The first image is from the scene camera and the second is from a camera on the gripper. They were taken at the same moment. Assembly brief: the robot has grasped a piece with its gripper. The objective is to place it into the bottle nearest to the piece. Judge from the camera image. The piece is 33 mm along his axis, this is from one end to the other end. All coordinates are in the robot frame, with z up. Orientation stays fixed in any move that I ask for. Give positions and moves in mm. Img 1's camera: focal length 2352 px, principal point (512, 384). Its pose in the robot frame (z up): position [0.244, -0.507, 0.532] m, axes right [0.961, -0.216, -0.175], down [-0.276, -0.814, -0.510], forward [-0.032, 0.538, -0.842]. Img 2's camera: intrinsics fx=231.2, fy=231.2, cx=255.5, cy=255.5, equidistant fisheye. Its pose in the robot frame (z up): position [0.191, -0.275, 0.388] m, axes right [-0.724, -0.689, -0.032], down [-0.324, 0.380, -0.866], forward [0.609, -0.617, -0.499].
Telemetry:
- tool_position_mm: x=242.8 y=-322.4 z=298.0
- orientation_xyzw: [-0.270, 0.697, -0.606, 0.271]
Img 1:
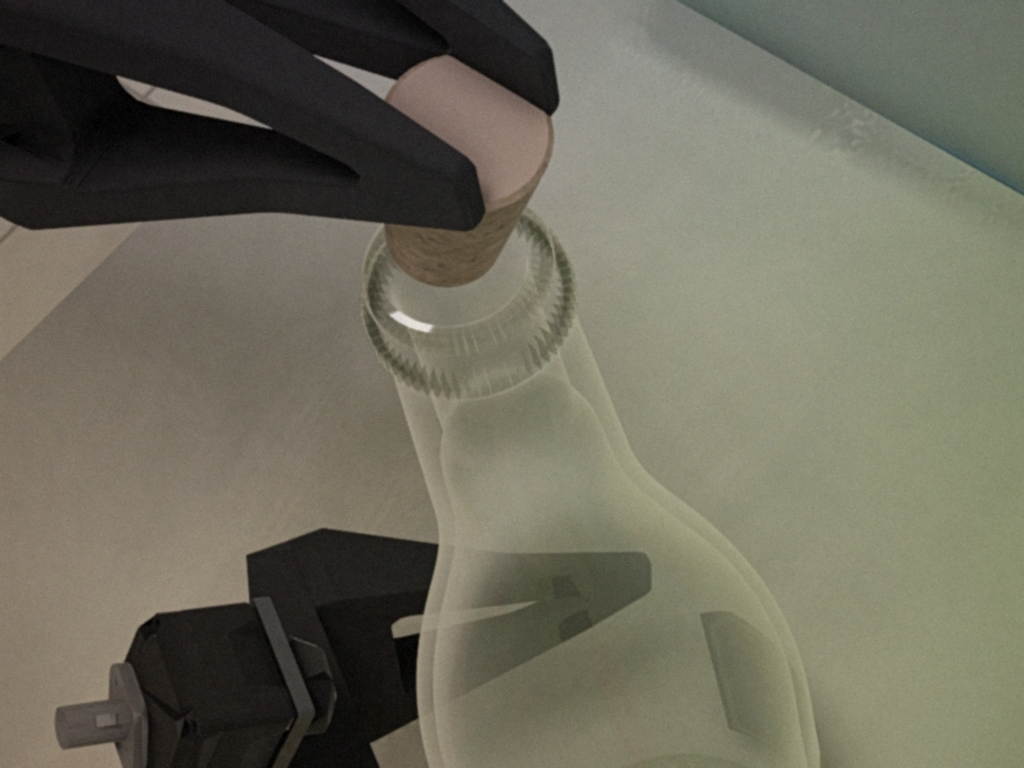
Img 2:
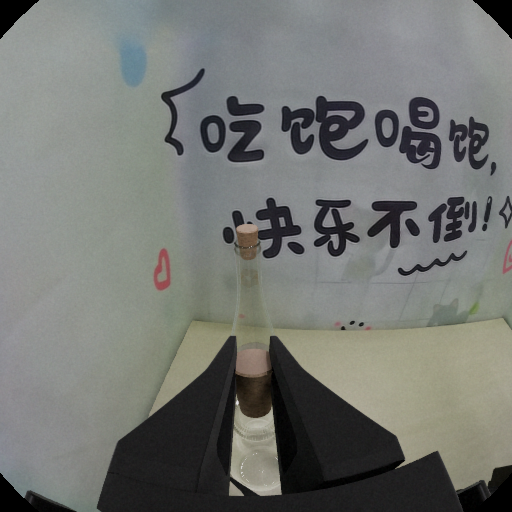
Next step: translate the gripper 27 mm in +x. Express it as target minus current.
x=27.0 y=0.0 z=0.0
